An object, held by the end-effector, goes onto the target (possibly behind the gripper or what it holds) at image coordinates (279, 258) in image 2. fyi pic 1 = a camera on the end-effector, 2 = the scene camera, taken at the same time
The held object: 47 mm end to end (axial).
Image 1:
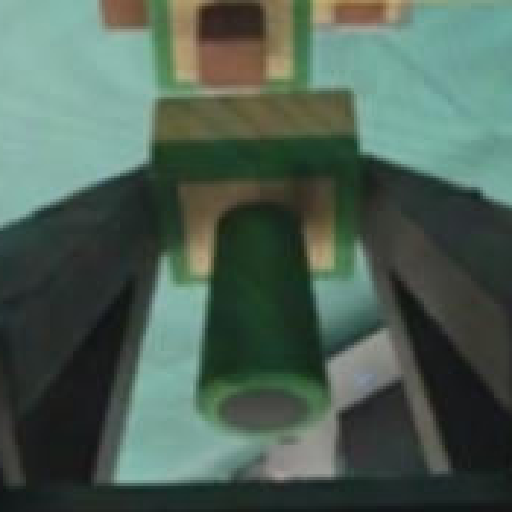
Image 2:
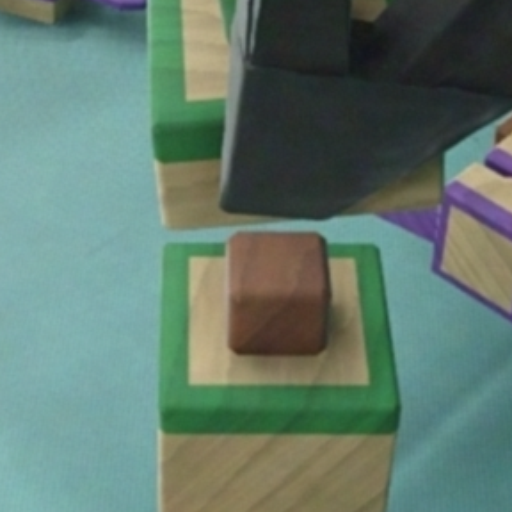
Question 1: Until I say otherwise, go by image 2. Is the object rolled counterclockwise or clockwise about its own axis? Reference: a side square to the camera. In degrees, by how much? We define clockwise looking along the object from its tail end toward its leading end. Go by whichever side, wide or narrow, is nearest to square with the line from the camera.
Counterclockwise, 3°

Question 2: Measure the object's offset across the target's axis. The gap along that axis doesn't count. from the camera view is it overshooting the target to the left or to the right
to the right

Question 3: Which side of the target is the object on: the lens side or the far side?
the lens side

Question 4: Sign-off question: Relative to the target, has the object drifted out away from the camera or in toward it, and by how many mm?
In toward the camera, 4 mm

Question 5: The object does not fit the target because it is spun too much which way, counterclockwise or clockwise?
counterclockwise

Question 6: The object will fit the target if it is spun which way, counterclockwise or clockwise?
clockwise

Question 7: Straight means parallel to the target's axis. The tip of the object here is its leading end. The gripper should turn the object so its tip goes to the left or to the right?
So the tip goes to the left.
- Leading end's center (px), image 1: [257, 154]
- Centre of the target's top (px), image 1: [231, 67]
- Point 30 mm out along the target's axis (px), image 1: [231, 179]
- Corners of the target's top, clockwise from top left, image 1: [195, 40], [265, 38], [266, 93], [199, 94]
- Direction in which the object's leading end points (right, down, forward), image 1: [0.00, -0.75, 0.66]
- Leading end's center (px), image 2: [292, 136]
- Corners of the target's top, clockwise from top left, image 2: [229, 225], [323, 225], [331, 293], [232, 293]
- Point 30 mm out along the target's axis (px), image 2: [290, 76]
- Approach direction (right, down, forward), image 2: [-0.03, 0.79, 0.62]
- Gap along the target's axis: 2.4 cm
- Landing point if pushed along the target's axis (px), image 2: [283, 282]
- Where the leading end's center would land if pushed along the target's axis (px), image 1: [254, 65]

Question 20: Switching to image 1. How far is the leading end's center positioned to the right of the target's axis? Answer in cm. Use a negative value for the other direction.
0.4

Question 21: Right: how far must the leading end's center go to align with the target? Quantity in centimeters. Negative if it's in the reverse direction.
-0.4

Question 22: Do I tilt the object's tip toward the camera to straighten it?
No.
